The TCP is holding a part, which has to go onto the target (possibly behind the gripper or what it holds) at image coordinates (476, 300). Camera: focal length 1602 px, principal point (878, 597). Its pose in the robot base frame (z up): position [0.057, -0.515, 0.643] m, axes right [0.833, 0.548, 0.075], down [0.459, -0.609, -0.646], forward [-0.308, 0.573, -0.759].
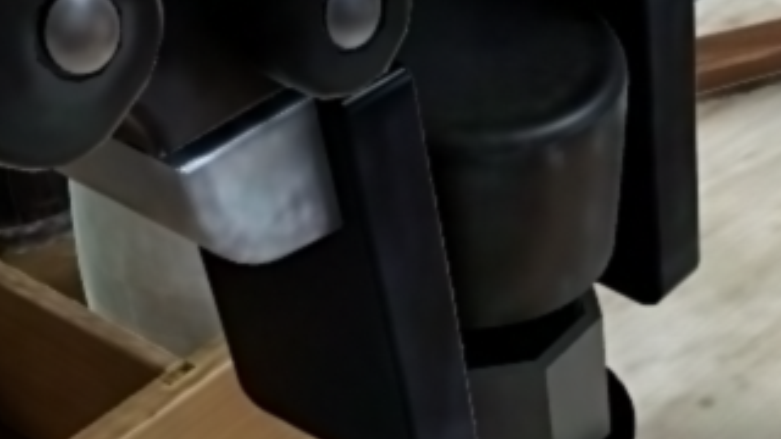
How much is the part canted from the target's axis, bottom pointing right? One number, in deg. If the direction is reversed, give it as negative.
-4.4
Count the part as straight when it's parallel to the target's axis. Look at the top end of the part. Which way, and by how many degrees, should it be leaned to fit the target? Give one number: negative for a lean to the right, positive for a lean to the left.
+4.4°
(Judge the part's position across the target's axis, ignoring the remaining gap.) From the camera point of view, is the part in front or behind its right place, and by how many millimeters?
Behind, 6.2 mm
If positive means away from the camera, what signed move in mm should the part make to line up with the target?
-6.2 mm
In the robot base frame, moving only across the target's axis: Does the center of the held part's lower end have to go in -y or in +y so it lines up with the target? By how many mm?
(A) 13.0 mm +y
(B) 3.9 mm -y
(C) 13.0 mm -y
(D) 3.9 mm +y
B
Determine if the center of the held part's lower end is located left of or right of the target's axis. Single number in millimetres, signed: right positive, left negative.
-0.3
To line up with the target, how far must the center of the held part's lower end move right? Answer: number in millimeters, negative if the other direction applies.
0.3
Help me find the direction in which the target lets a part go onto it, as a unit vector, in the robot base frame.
[0.00, 0.00, -1.00]
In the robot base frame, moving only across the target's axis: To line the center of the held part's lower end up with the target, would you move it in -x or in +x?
+x
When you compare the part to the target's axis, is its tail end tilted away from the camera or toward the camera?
toward
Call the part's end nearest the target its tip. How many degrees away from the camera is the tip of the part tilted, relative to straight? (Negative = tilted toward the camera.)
2.4°
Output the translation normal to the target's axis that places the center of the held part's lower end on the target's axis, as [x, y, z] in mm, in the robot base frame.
[4.8, -3.9, 0.0]
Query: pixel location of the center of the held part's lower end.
(461, 226)
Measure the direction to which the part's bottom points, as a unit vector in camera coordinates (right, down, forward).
[-0.16, 0.62, 0.77]
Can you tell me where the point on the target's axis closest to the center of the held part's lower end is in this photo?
(471, 269)
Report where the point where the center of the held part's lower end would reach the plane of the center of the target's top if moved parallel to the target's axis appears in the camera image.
(466, 257)
